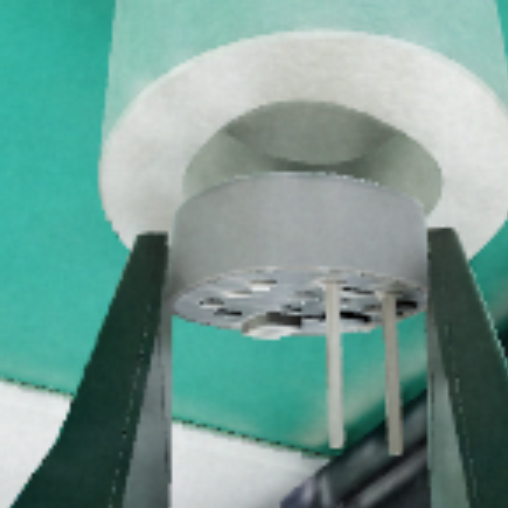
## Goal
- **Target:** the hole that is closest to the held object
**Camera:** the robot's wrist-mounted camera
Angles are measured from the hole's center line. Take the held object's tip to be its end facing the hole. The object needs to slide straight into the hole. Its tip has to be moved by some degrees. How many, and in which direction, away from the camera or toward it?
21.3 degrees, away from the camera.

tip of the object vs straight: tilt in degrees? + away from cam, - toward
-21.3°

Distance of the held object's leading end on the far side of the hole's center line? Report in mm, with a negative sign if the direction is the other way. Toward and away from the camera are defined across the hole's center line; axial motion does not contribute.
-2.6

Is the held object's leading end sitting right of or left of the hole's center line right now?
left

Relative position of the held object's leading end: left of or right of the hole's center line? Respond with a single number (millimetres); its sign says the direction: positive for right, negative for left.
-1.6
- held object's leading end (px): (300, 208)
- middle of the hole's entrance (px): (314, 187)
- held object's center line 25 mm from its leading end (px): (305, 451)
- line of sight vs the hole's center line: 49.7 degrees
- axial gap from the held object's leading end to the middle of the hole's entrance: 5.1 mm
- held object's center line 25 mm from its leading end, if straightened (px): (307, 415)
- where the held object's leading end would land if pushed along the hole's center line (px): (299, 172)
